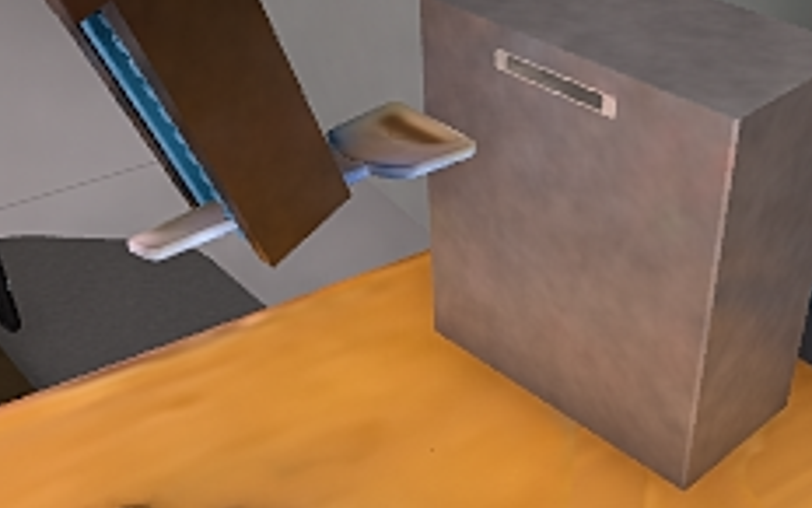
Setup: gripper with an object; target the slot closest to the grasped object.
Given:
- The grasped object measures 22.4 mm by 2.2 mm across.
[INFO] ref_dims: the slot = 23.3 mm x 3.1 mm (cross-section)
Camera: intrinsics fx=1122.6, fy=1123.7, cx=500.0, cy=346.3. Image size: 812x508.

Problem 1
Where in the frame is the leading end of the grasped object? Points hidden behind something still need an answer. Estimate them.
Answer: (437, 123)
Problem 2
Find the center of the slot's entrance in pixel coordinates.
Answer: (553, 82)
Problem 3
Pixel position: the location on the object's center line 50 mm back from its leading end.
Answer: (193, 225)
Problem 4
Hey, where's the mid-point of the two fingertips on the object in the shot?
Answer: (270, 202)
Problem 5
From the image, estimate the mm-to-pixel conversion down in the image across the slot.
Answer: 5.8
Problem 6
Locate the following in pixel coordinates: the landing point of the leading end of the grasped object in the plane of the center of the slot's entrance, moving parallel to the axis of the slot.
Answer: (512, 89)
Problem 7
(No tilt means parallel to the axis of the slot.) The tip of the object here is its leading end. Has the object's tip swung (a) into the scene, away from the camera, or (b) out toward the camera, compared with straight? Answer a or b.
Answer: a
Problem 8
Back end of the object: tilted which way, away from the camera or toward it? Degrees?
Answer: Toward the camera, 2.0°
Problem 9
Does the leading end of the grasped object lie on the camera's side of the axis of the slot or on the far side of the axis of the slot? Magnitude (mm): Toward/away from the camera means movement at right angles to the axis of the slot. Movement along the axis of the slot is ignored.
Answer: far side, 11.0 mm
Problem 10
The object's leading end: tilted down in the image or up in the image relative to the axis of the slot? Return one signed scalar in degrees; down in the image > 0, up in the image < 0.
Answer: +1.4
